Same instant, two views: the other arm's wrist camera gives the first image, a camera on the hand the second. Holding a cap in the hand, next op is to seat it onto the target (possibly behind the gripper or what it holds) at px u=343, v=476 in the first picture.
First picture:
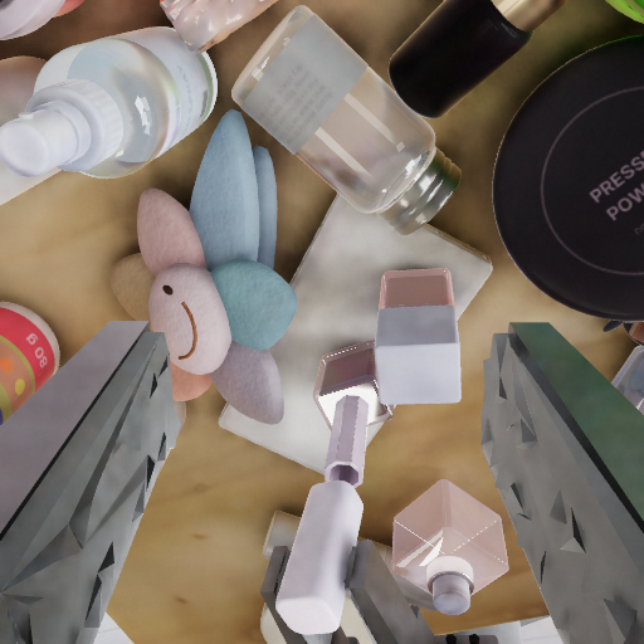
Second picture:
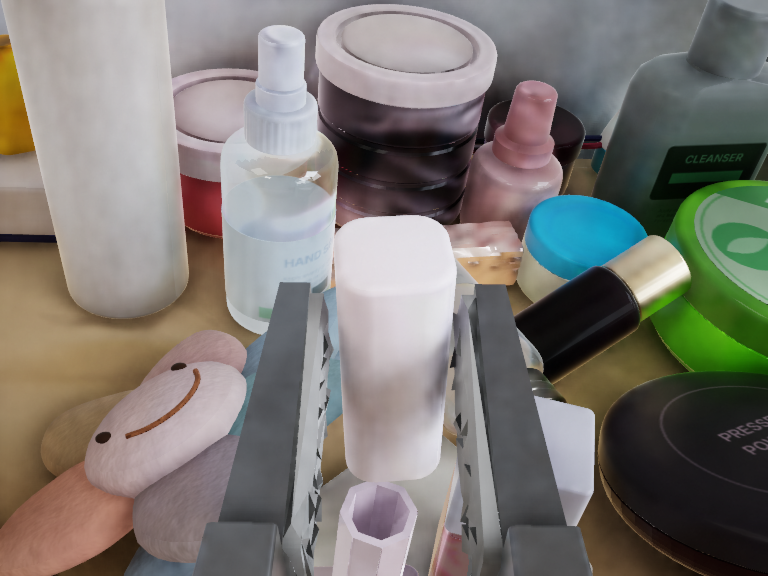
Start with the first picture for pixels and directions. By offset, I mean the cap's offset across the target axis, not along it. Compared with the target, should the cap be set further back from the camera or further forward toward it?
Further back

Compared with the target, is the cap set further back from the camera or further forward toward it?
Further forward

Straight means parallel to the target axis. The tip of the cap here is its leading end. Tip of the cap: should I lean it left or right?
Left.

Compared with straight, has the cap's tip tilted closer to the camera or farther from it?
Closer to the camera.

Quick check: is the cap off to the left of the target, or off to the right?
It's off to the left.
